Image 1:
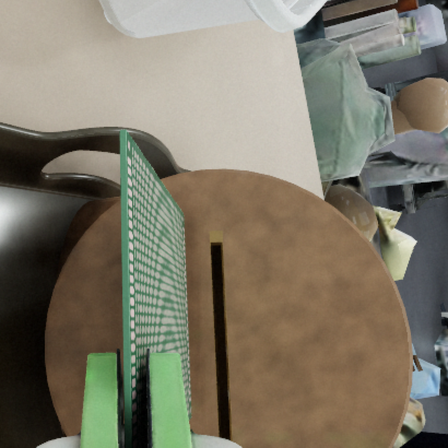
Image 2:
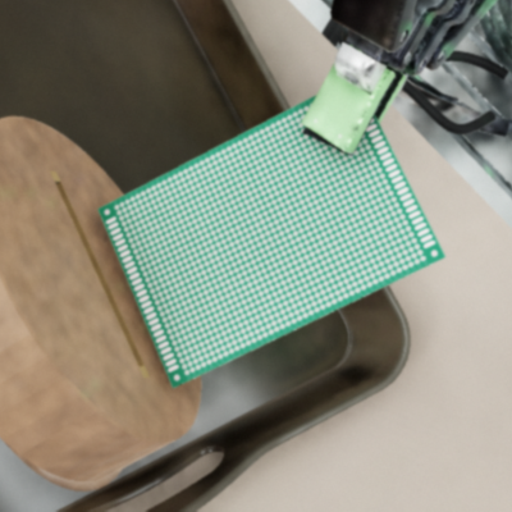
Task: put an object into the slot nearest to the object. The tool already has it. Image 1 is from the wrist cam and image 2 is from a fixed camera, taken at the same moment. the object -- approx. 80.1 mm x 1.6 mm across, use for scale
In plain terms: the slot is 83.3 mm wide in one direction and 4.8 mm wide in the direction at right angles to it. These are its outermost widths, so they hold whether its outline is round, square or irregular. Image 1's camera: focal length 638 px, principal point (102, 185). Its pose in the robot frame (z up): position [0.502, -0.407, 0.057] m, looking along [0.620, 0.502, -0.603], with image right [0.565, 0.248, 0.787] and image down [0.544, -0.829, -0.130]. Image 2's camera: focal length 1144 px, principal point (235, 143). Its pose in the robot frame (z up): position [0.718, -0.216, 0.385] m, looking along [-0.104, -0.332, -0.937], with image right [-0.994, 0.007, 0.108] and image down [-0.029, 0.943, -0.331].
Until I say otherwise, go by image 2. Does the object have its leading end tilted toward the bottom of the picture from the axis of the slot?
no

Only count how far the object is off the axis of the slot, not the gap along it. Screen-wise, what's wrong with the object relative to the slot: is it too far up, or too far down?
It's too far down on the screen.

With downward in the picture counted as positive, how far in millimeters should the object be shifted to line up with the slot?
-16.1 mm

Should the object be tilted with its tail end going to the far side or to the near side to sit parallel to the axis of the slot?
near side

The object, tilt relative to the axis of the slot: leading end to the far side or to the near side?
near side

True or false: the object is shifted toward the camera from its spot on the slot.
False

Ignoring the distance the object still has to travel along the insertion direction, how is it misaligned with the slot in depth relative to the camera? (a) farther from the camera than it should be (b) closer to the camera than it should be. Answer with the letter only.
a
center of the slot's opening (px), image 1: (221, 346)
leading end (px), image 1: (185, 312)
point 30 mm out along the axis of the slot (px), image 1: (224, 351)
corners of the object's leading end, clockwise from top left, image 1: (180, 214), (183, 214), (191, 417), (187, 417)
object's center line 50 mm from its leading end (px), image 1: (168, 309)
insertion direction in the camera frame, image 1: [0.14, 0.18, 0.97]
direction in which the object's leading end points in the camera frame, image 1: [0.23, 0.21, 0.95]
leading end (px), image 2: (134, 296)
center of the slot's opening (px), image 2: (98, 271)
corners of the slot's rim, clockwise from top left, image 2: (54, 181), (60, 181), (144, 366), (139, 366)
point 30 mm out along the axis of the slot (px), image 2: (159, 236)
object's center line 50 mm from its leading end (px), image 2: (241, 243)
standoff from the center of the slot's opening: 3.8 mm
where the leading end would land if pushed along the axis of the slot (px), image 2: (127, 301)
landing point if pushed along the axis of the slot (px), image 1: (185, 312)

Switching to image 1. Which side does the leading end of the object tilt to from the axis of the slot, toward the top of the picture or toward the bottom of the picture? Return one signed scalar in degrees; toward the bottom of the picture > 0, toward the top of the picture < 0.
2.1

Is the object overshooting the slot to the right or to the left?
left
